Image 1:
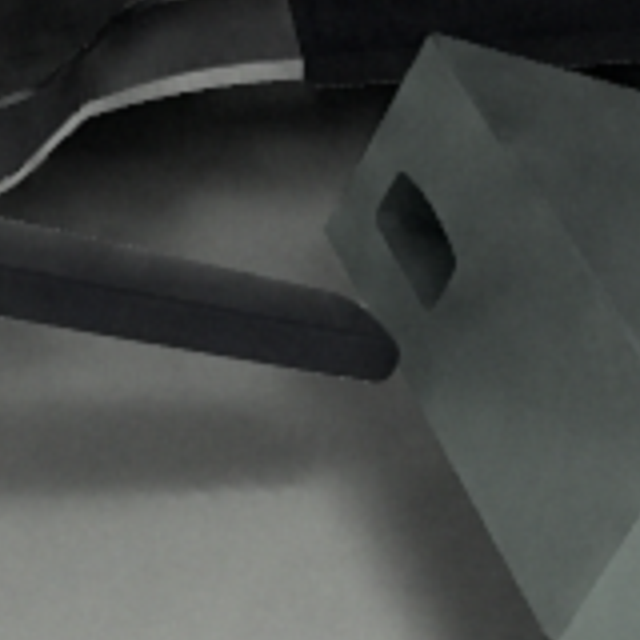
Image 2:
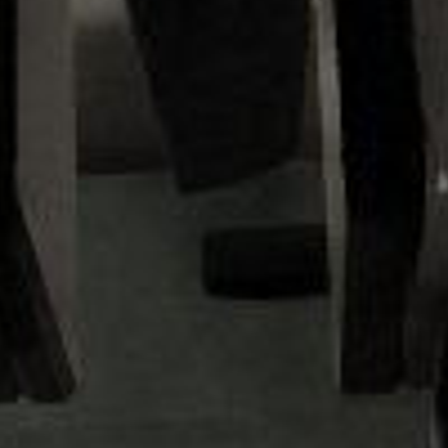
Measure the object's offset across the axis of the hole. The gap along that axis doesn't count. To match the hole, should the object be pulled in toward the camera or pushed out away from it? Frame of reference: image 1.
Pulled in
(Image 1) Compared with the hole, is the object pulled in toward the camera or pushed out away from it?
Pushed out
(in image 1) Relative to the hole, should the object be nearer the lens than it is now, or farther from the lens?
Nearer
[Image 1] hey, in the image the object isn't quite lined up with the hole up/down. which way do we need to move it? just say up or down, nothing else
up
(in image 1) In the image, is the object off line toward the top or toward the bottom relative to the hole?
Toward the bottom
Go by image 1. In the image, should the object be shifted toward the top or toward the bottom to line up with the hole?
Toward the top
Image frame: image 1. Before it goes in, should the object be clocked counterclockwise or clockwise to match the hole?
clockwise
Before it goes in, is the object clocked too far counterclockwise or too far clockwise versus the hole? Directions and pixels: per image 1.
counterclockwise
